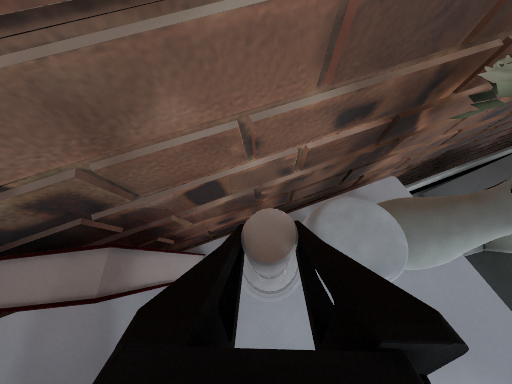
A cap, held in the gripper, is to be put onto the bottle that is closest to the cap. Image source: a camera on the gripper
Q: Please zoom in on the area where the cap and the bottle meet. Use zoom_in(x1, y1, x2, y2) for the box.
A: zoom_in(200, 210, 320, 330)
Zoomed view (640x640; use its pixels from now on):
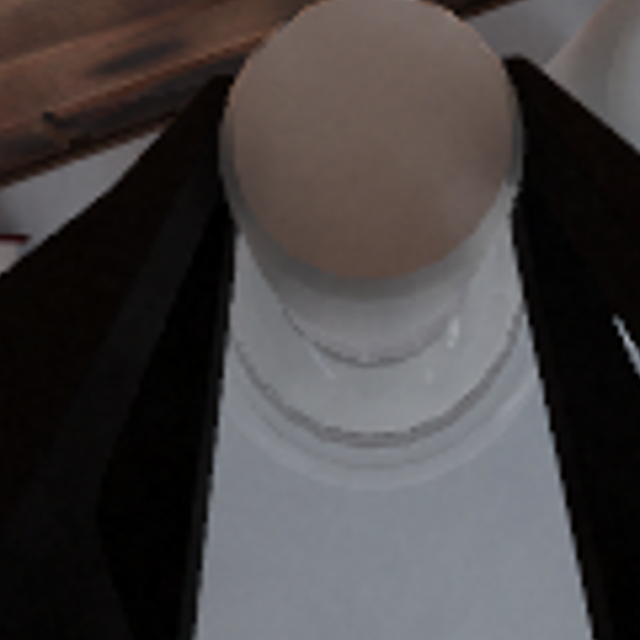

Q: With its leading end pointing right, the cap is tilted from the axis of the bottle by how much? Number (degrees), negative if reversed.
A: -1

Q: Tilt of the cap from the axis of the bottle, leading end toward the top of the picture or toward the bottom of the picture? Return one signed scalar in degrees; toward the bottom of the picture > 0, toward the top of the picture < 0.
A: 10

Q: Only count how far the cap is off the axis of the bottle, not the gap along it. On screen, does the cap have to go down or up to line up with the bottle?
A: Down

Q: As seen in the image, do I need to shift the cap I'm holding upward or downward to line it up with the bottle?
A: downward
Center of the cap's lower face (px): [368, 193]
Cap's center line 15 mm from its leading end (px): [368, 162]
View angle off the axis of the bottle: 2°
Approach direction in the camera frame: [0.08, 0.41, 0.91]
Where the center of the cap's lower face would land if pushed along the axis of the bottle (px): [368, 198]
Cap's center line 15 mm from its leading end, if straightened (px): [368, 183]
